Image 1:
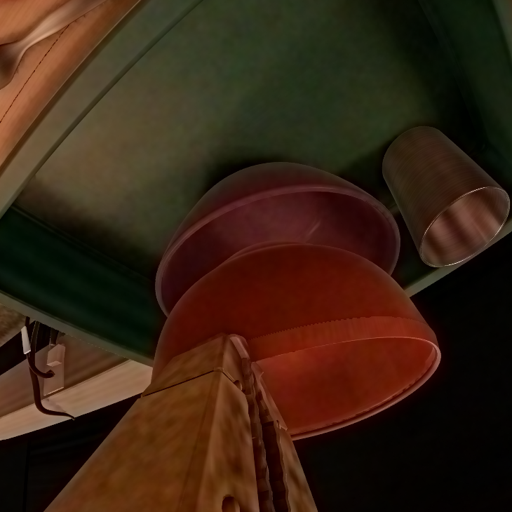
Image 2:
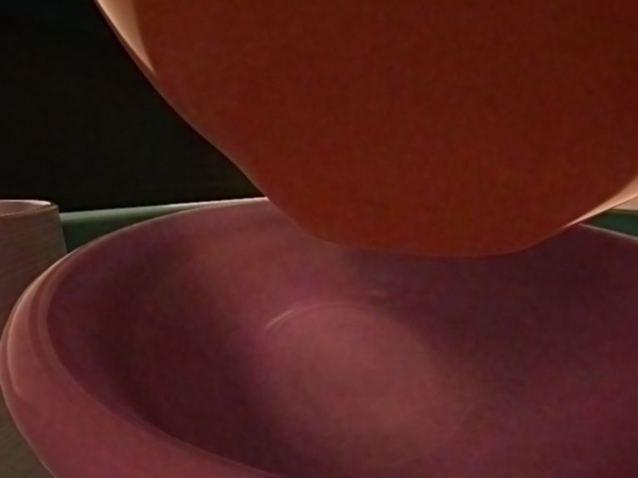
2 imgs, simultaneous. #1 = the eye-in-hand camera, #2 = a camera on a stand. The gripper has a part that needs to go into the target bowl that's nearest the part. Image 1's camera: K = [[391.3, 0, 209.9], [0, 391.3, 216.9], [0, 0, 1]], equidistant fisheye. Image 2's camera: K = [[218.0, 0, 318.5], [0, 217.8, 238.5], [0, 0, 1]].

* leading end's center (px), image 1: (269, 276)
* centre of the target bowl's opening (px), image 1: (283, 285)
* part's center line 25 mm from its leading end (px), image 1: (278, 311)
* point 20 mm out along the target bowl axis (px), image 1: (290, 312)
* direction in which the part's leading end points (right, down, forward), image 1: [-0.10, -0.69, 0.72]
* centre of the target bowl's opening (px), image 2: (355, 218)
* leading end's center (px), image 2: (395, 221)
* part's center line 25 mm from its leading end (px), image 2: (403, 134)
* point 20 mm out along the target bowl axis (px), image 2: (357, 163)
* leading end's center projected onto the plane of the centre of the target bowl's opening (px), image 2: (394, 228)
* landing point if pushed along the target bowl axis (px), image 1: (269, 273)

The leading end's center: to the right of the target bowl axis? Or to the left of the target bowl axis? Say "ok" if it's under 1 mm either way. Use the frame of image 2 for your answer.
right

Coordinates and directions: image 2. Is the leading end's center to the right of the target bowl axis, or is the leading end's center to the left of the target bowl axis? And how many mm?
13.6 mm right

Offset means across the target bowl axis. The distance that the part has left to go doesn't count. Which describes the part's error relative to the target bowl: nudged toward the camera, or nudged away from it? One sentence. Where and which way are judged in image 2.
It's nudged toward the camera.

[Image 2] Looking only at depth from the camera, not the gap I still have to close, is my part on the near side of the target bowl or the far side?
It's on the near side.

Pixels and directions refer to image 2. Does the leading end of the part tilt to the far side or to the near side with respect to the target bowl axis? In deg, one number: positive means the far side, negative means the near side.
-1
